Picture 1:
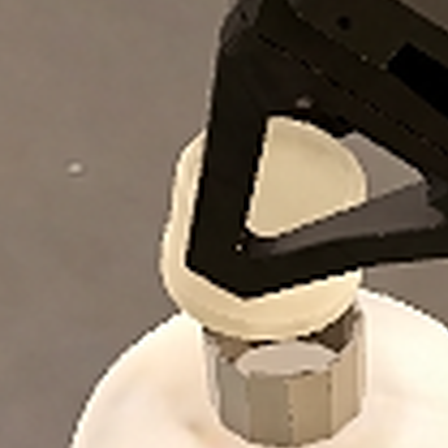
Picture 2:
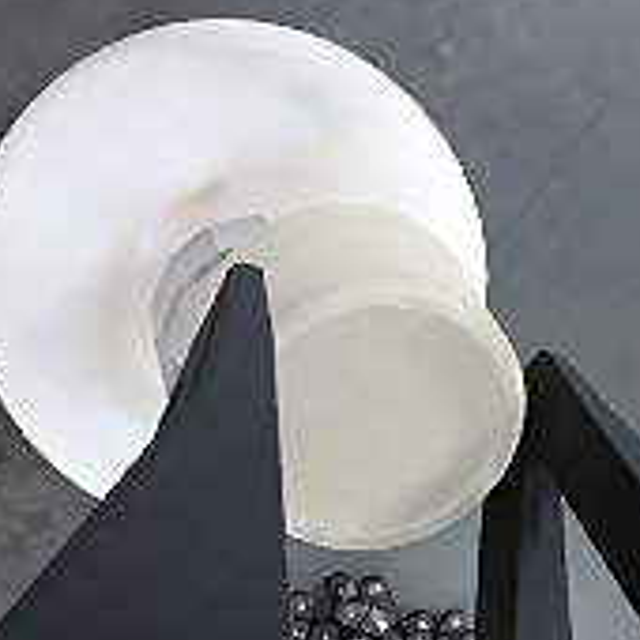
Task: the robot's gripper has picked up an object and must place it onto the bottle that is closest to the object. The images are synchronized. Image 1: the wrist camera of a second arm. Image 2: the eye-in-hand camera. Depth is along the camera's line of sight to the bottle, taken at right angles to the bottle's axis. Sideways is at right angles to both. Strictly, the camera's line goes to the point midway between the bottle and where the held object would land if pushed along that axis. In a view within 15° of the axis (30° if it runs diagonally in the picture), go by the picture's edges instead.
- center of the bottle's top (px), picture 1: (283, 321)
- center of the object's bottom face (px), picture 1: (261, 270)
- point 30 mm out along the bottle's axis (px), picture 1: (275, 211)
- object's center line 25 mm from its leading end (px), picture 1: (273, 179)
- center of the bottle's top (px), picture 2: (270, 350)
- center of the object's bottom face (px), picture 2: (340, 340)
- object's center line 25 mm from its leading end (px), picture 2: (375, 427)
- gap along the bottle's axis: 0.63 cm
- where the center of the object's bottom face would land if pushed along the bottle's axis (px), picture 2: (331, 328)
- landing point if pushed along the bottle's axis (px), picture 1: (263, 292)

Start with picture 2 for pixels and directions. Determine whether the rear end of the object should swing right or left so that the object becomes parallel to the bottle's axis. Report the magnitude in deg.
right, 6°

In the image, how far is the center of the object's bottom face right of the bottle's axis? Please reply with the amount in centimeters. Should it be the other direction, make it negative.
+0.90

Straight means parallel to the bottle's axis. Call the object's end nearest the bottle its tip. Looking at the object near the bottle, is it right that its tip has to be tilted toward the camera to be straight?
No

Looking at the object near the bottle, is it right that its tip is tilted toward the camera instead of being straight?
Yes

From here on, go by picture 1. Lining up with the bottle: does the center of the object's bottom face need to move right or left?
right

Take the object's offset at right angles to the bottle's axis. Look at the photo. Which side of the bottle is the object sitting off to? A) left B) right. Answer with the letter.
A
